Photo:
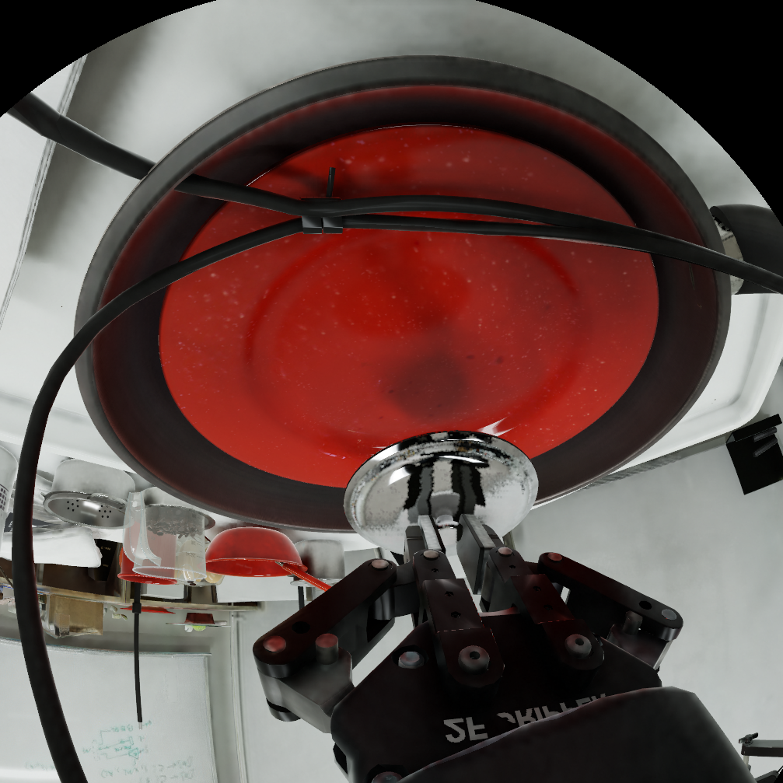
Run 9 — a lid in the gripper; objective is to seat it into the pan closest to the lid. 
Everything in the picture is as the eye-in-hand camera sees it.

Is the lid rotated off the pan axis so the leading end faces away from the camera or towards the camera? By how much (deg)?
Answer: 19° away
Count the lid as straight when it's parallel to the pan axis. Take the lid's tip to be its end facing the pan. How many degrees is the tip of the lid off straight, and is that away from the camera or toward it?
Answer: 19°, away from the camera
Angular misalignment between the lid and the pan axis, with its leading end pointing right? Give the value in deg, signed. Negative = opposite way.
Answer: 0
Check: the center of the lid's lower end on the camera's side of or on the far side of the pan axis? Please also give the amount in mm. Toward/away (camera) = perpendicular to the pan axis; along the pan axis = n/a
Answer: 11.6 mm to the far side
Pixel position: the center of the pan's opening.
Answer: x=429, y=450
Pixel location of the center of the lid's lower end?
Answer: x=442, y=505
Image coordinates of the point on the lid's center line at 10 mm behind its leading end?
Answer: x=444, y=521
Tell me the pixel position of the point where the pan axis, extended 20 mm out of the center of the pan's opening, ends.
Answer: x=435, y=488
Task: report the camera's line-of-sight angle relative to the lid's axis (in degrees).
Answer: 54
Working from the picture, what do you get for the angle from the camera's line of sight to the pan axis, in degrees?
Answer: 64
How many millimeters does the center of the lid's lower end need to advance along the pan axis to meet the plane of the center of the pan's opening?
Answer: 24.7 mm
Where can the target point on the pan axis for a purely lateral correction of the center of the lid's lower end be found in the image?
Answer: x=436, y=498
